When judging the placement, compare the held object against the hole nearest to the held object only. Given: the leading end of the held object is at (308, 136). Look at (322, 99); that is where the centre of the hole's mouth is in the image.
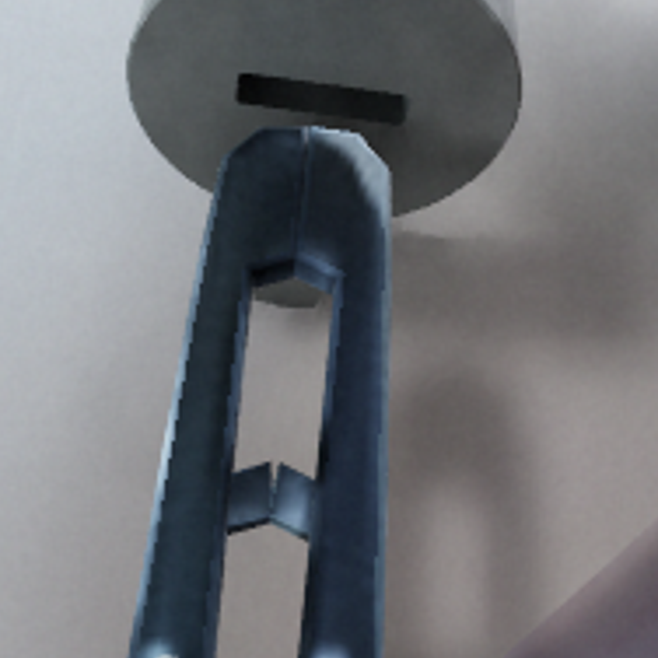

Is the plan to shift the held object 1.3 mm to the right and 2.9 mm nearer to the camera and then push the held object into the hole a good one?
No. Twist the held object 5.2 degrees clockwise, as seen from its back end. Then make that move, and push it straight in.
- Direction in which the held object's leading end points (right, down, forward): [0.06, -0.79, 0.61]
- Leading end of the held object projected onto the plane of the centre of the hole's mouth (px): (310, 114)
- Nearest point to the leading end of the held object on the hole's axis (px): (320, 121)
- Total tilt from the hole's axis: 0.4 degrees
